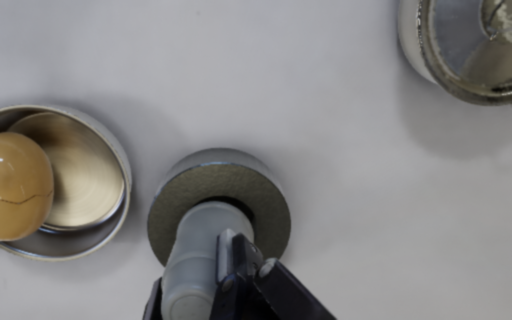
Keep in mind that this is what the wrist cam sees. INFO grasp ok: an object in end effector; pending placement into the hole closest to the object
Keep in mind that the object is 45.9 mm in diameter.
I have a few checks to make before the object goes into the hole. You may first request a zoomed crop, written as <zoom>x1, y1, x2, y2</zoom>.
<zoom>110, 110, 320, 320</zoom>
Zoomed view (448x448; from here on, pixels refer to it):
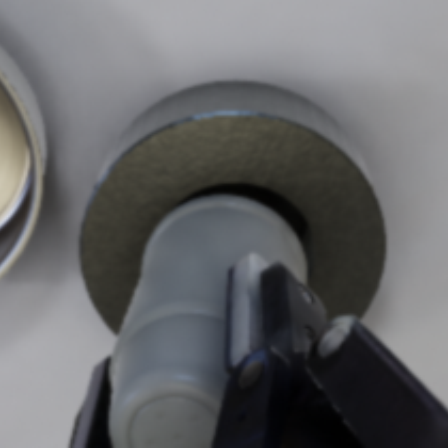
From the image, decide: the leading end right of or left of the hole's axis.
Left
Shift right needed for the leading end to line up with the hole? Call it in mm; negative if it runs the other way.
2.5
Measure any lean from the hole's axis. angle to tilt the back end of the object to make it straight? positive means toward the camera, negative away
-2.9°
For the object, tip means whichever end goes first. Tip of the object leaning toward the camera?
No
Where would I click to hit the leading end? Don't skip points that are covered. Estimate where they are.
(225, 268)
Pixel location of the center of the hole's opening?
(235, 255)
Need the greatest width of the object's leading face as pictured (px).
162 px
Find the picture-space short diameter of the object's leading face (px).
145 px
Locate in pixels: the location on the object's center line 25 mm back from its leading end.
(212, 314)
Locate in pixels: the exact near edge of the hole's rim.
(237, 182)
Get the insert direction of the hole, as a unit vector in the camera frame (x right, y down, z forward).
[-0.08, -0.33, 0.94]
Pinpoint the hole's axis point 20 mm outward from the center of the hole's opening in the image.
(234, 293)
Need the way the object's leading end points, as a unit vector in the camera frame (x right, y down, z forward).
[0.03, -0.27, 0.96]
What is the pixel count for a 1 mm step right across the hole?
3.4
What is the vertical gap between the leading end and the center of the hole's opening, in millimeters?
6.9 mm
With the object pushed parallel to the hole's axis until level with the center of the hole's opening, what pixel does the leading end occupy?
(226, 256)
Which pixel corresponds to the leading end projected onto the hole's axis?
(235, 268)
